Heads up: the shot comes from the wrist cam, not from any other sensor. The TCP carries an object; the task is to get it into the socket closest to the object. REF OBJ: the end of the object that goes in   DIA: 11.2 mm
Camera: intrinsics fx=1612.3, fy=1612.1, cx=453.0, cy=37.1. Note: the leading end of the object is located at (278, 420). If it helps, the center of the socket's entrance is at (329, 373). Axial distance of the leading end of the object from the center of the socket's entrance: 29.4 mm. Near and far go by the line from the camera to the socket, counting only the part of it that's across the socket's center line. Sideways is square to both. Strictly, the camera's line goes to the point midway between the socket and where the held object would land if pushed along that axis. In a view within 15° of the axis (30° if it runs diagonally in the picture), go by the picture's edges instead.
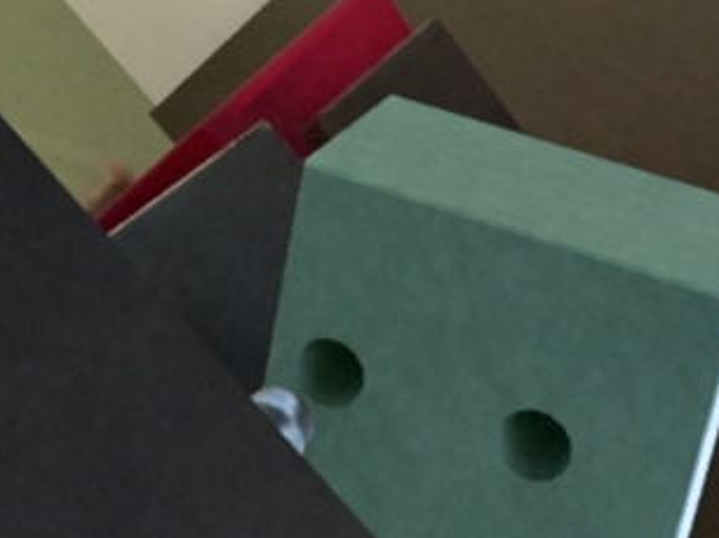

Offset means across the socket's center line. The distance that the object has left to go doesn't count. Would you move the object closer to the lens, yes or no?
No
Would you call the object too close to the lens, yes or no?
Yes
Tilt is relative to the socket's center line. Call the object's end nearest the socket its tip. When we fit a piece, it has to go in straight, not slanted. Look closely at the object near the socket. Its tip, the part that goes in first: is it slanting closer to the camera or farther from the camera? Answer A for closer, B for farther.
B
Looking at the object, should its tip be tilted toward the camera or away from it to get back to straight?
toward
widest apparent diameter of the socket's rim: 76 px
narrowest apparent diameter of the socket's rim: 64 px
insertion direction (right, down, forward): [0.31, -0.23, 0.92]
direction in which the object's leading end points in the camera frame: [0.08, -0.10, 0.99]
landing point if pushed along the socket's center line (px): (350, 342)
